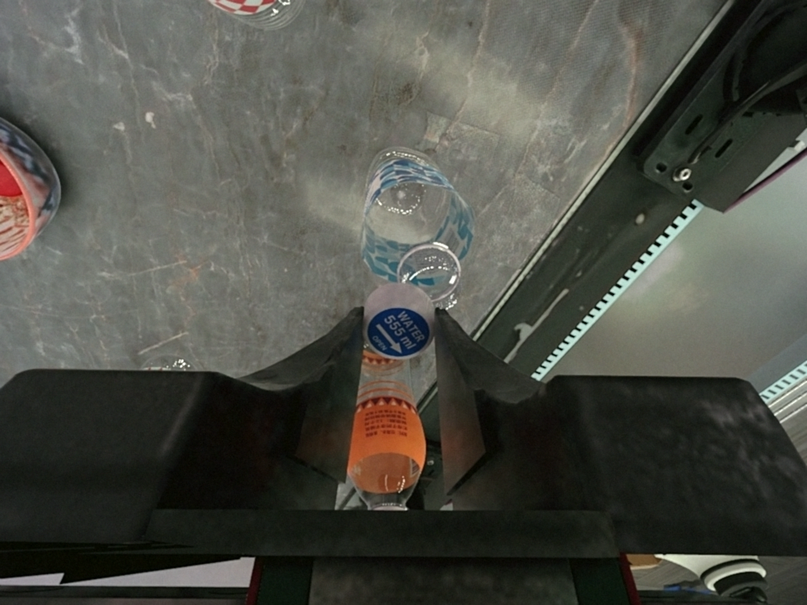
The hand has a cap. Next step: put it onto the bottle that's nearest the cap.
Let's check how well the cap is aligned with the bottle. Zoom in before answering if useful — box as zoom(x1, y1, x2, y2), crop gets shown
zoom(320, 190, 530, 400)
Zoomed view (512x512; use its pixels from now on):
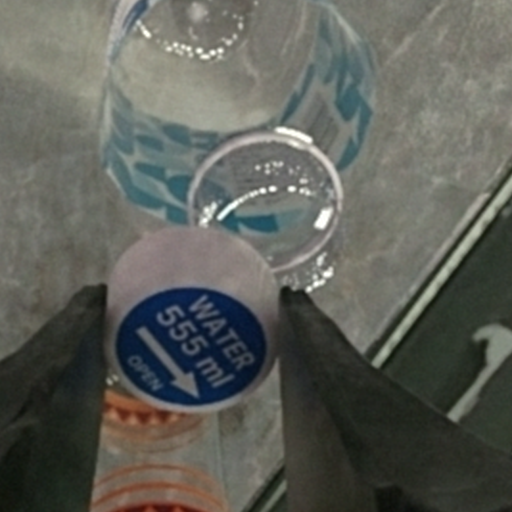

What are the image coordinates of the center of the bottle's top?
(277, 244)

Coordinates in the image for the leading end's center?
(192, 298)

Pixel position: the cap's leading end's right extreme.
(276, 285)

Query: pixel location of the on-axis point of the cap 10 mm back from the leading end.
(191, 332)

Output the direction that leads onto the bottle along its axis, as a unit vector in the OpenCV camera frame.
[-0.08, -0.54, 0.84]

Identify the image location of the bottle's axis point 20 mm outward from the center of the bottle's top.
(296, 309)

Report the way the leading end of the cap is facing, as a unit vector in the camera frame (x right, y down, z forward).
[0.01, -0.54, 0.84]

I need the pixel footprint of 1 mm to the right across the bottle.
5.7

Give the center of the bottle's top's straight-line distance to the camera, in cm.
14.6 cm

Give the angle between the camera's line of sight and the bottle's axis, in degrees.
32

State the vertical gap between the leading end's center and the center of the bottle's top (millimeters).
2.3

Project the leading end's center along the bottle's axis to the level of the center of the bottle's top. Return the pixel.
(191, 291)

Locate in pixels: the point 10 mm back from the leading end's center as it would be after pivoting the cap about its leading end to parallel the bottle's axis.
(196, 331)

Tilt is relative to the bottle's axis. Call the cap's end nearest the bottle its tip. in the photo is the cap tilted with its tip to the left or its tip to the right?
right

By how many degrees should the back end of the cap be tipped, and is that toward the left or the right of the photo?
5°, toward the right.

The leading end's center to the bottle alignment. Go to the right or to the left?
right

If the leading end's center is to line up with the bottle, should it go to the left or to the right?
right

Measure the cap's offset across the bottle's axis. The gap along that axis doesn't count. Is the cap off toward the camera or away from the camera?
away from the camera

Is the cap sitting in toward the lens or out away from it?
out
